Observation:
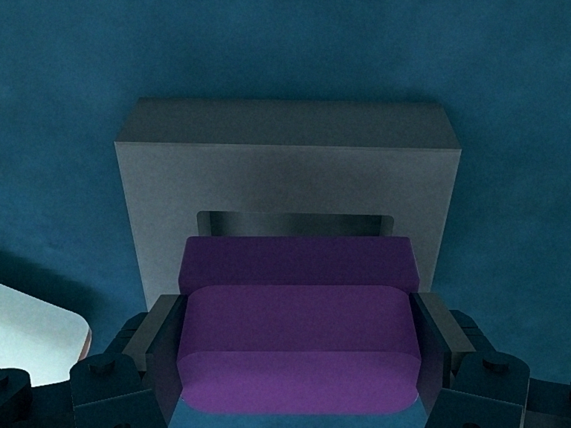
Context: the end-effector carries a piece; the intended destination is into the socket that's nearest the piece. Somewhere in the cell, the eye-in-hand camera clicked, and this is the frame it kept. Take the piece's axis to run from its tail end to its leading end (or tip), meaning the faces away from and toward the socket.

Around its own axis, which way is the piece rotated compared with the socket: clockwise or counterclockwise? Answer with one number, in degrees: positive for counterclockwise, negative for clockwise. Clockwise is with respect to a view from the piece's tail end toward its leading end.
1
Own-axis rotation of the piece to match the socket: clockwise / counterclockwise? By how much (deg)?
clockwise, 1°
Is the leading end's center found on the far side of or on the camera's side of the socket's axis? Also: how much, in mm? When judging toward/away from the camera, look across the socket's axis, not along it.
camera's side, 13.9 mm
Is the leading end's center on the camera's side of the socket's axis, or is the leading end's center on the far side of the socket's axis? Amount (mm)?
camera's side, 13.9 mm
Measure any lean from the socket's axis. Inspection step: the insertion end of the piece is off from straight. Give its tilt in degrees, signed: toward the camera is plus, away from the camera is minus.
4°
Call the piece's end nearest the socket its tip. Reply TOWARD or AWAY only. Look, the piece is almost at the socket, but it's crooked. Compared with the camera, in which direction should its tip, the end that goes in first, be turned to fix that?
AWAY
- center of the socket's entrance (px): (294, 252)
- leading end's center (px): (297, 274)
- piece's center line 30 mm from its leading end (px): (298, 356)
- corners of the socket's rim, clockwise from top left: (195, 210), (394, 215), (383, 290), (204, 285)
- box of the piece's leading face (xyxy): [185, 235, 411, 308]
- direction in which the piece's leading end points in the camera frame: [0.01, -0.65, 0.76]
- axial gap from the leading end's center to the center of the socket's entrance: 26.8 mm
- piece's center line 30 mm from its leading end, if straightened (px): (296, 351)
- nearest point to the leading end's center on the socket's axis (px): (292, 306)
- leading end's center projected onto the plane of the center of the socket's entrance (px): (298, 221)
